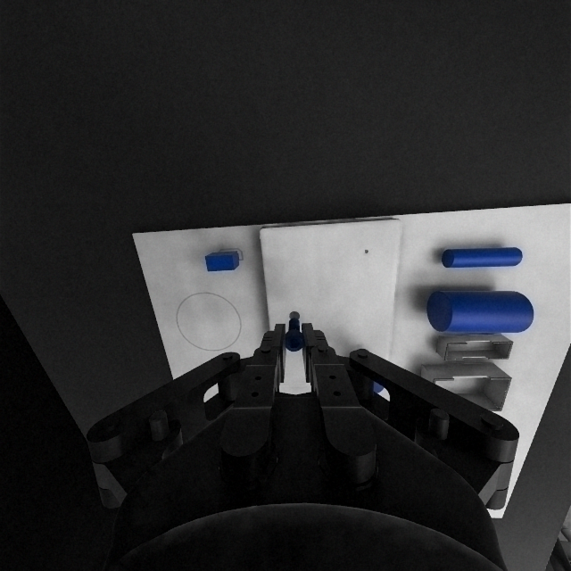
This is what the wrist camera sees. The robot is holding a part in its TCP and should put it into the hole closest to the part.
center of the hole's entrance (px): (294, 316)
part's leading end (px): (294, 322)
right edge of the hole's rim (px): (299, 316)
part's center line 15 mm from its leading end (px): (294, 333)
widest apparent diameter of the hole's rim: 10 px
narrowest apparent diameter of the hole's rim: 9 px
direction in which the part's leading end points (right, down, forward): [0.05, -0.36, 0.93]
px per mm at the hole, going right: 1.2
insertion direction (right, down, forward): [0.05, -0.33, 0.94]
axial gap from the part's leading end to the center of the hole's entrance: 1.92 cm
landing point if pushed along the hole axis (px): (294, 311)
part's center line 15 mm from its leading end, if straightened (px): (294, 332)

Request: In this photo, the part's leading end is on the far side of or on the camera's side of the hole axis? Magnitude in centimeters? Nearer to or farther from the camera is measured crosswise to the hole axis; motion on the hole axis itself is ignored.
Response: 0.43 cm to the camera's side

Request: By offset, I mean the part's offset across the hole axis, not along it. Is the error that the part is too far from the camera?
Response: No
